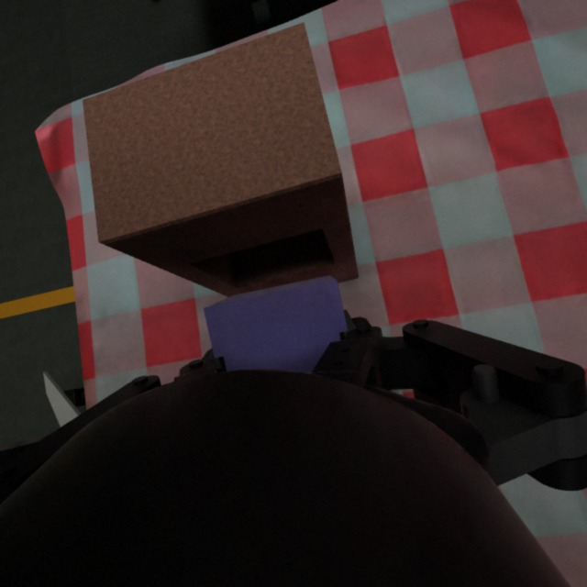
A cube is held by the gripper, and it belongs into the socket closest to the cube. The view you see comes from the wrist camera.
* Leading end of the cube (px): (275, 288)
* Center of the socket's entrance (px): (271, 263)
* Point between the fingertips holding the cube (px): (289, 345)
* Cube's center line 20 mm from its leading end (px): (285, 333)
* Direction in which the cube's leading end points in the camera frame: [-0.21, -0.98, -0.06]
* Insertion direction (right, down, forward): [-0.20, -0.96, 0.20]
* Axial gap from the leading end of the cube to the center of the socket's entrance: 12 mm
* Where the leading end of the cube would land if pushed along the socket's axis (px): (270, 261)
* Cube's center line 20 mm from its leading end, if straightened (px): (285, 333)
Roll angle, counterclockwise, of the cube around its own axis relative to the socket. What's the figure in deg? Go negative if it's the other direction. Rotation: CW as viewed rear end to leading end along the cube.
-5
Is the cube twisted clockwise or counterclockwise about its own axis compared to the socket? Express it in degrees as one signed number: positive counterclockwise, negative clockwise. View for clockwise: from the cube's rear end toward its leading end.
-5
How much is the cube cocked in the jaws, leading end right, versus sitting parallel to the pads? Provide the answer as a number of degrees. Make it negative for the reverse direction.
0
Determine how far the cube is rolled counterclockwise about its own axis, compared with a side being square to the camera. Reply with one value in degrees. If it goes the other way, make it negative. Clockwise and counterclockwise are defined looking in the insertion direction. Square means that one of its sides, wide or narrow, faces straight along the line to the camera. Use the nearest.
6
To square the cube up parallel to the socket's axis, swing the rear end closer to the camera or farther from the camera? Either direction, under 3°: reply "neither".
Closer
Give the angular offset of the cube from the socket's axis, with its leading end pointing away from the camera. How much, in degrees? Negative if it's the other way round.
-15
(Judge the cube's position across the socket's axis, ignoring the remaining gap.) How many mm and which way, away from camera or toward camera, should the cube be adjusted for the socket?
4 mm away from the camera.
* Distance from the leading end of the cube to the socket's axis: 4 mm
